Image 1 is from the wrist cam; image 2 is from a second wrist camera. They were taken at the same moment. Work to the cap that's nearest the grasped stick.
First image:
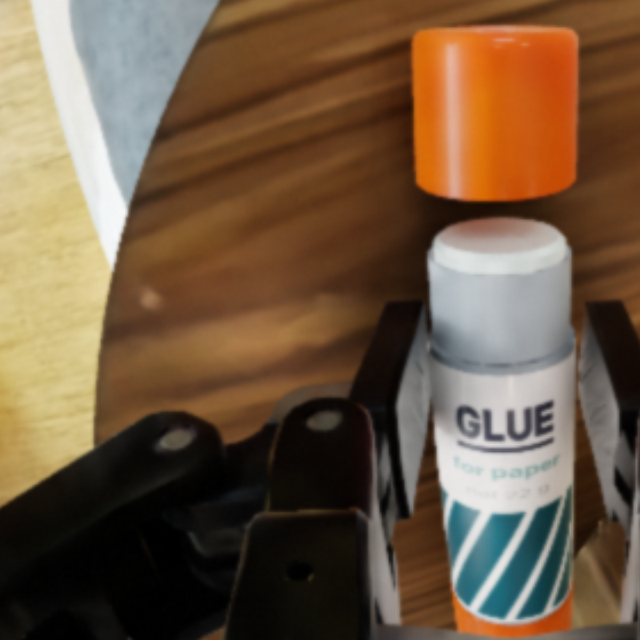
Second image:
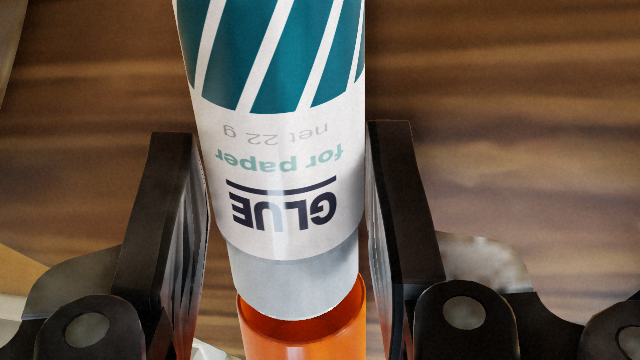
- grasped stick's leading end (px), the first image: (499, 233)
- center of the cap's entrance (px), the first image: (496, 177)
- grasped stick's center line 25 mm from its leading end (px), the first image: (502, 365)
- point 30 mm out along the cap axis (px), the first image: (500, 334)
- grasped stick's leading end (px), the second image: (296, 277)
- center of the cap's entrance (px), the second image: (300, 292)
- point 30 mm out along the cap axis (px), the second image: (290, 180)
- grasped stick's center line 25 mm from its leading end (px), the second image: (286, 182)
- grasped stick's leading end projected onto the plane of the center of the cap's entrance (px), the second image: (299, 306)
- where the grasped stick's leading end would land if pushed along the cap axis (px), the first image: (498, 183)
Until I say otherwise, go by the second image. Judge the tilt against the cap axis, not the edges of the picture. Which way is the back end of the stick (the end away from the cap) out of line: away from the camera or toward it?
Toward it
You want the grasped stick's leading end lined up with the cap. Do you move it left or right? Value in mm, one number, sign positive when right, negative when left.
1
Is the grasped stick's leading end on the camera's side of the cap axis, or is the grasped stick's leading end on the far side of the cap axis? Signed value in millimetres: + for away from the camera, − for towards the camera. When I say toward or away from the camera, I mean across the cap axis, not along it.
-4
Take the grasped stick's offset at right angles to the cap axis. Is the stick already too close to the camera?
Yes
